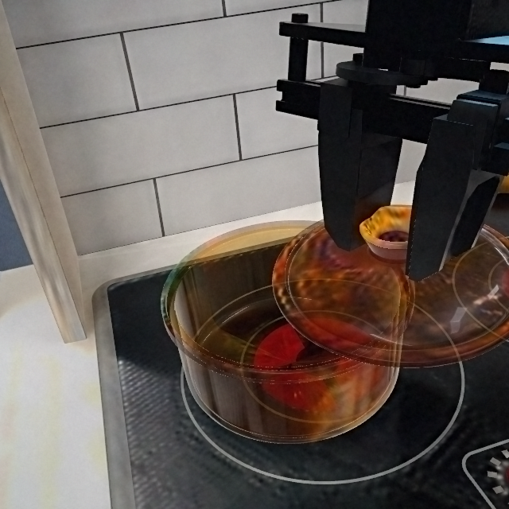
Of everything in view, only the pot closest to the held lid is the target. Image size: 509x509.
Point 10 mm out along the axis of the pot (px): (283, 262)
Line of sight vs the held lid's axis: 52 degrees

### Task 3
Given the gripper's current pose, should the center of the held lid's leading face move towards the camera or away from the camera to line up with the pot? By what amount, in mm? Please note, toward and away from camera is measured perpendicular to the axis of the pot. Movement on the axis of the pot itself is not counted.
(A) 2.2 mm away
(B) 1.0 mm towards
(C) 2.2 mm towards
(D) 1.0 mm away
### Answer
D

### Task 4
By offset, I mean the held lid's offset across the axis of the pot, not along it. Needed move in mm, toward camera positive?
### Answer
-1.0 mm
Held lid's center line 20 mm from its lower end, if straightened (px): (399, 223)
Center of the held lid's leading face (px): (396, 275)
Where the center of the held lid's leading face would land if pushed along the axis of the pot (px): (395, 288)
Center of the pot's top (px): (285, 286)
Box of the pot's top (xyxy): [166, 225, 409, 373]

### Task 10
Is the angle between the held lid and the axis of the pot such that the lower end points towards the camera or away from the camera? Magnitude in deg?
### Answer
Away, 3 degrees

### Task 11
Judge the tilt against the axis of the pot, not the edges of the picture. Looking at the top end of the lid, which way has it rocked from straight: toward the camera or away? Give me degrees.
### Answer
Toward the camera, 3°
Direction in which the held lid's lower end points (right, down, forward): [0.12, 0.81, 0.58]
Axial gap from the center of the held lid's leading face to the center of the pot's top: 5.5 mm

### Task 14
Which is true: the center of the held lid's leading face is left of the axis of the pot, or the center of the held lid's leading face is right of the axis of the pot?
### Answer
Right

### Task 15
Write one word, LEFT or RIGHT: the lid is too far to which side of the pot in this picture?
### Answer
RIGHT
